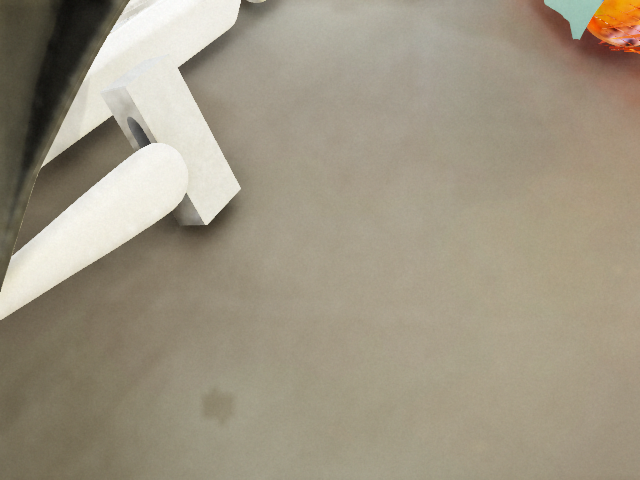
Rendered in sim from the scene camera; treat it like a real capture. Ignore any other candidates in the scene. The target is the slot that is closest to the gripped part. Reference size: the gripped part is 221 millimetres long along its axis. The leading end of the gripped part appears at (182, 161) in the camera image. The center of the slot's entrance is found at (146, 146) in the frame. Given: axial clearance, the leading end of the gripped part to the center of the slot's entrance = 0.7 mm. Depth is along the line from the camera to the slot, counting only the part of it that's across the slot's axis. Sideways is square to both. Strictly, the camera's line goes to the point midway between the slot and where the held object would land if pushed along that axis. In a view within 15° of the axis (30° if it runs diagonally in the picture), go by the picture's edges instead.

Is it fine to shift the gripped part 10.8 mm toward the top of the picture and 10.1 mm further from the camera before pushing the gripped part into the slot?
Not yet. Tilt the gripped part's tail end 5° toward the bottom of the picture and 2° further from the camera, pivoting on its leading end. Then make that move, and push it straight in.

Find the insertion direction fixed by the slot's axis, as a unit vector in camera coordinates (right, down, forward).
[0.46, -0.63, 0.63]

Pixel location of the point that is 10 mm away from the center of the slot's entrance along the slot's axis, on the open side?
(126, 163)

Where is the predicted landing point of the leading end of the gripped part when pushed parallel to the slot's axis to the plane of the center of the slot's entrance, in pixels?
(184, 159)
